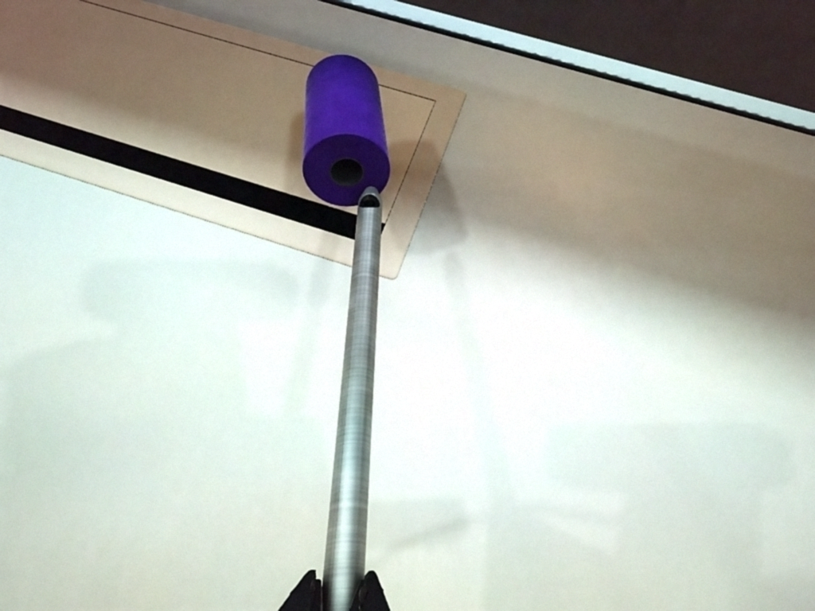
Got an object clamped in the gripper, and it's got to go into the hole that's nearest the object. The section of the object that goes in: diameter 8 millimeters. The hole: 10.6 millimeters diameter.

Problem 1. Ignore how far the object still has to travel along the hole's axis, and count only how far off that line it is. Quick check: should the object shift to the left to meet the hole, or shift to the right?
It should shift to the left.
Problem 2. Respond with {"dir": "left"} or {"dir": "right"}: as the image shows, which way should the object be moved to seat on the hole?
{"dir": "left"}
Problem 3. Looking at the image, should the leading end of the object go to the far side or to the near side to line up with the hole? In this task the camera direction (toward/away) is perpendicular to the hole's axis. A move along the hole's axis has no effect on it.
near side
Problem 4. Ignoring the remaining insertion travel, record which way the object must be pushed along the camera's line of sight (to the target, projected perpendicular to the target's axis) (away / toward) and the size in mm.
Toward, 4 mm
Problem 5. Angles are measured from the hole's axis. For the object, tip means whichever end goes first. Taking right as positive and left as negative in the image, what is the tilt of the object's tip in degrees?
6°
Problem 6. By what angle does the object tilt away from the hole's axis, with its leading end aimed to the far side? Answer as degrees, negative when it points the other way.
0
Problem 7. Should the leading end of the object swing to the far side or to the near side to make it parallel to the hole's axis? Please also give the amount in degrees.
0 degrees
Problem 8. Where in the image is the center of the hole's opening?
(346, 172)
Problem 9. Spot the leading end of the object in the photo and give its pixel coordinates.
(371, 191)
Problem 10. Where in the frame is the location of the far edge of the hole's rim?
(348, 185)
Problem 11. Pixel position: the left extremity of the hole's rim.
(331, 173)
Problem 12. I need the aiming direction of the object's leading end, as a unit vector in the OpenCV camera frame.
[0.00, -0.76, 0.65]
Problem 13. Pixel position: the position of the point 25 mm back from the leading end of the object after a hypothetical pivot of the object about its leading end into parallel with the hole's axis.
(376, 241)
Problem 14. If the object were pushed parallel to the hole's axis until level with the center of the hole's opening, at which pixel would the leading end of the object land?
(370, 181)
